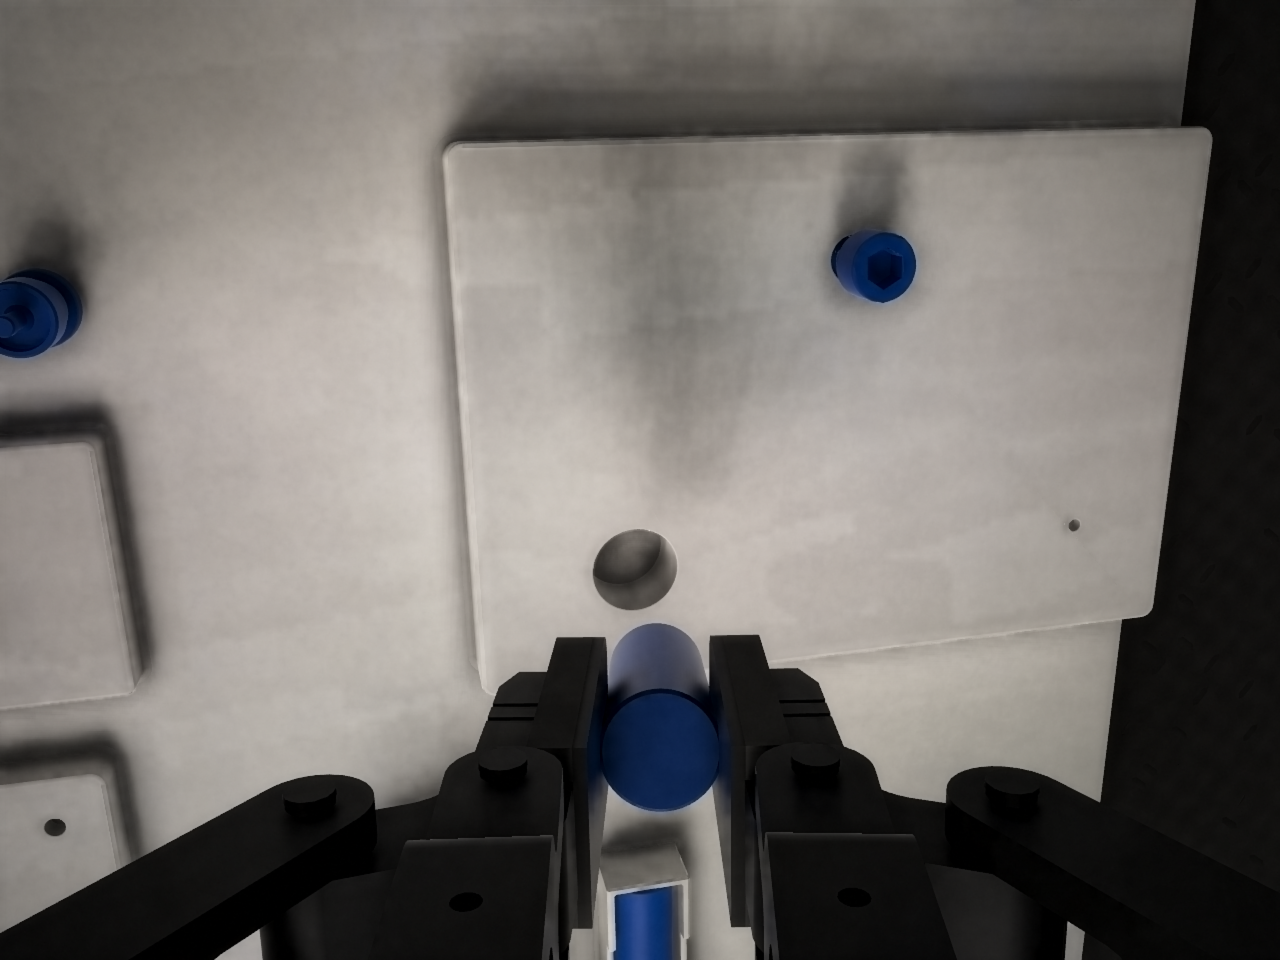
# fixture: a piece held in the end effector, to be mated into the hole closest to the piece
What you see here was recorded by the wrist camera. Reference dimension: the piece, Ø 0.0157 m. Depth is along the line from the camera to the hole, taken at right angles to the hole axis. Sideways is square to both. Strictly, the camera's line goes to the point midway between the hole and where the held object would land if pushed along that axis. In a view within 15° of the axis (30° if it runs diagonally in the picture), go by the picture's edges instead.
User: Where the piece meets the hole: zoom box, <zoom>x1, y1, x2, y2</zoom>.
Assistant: <zoom>380, 380, 960, 960</zoom>
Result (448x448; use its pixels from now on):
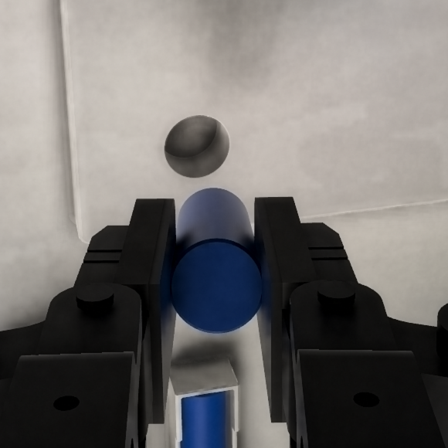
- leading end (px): (213, 223)
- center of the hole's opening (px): (197, 146)
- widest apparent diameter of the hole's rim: 66 px
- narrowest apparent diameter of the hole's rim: 60 px
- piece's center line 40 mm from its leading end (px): (216, 272)
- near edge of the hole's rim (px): (182, 120)
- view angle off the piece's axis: 12 degrees
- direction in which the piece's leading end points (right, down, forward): [0.00, -0.04, 1.00]
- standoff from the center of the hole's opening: 33.7 mm
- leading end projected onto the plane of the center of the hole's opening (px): (182, 164)
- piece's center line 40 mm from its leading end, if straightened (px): (266, 323)
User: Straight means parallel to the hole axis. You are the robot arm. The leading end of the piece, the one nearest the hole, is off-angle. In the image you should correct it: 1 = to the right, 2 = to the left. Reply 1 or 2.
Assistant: 2
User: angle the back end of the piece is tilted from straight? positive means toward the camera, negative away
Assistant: +19°
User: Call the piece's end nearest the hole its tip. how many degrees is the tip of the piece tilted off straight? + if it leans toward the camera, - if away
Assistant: -19°
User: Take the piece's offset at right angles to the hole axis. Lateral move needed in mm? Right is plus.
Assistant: 5.5 mm
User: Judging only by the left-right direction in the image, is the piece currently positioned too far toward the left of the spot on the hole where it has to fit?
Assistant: Yes
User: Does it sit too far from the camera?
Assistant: Yes.
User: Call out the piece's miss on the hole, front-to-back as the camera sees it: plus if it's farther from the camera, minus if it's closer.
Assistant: +2.2 mm
